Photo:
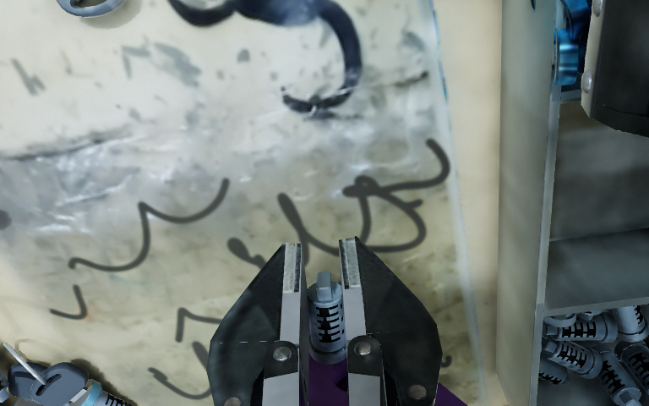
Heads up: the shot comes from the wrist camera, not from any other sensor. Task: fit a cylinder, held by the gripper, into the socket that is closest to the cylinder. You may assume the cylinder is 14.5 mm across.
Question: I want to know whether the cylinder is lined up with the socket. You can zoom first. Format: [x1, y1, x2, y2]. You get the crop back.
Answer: [270, 236, 440, 406]
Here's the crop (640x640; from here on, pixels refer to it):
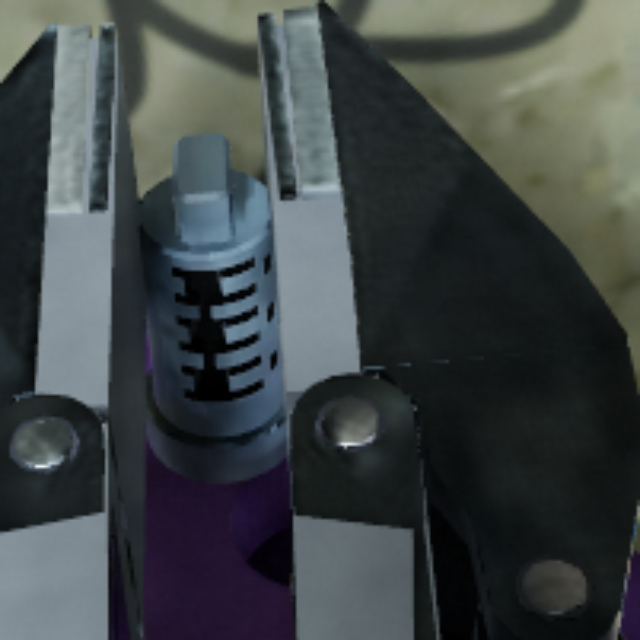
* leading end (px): [224, 425]
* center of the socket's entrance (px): [315, 518]
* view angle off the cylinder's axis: 44 deg
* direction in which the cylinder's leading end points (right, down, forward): [0.07, 0.88, 0.48]
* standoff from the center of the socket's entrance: 19.0 mm
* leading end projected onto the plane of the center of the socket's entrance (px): [240, 564]
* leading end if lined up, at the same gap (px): [302, 379]
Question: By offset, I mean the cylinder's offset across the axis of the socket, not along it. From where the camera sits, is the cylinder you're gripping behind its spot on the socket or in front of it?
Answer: In front
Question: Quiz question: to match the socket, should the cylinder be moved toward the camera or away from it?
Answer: Away from it
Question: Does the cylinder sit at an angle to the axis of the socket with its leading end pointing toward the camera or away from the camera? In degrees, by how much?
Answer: 1 deg away
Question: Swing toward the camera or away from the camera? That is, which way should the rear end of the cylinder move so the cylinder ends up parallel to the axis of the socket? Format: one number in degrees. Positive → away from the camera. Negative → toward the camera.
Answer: 1
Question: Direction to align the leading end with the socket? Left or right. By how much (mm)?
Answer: 7.9 mm right
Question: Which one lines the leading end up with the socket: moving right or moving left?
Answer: right
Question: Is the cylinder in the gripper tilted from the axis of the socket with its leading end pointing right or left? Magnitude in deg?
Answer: 1 deg left
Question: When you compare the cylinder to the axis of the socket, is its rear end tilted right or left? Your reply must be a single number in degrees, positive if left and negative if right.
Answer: -1
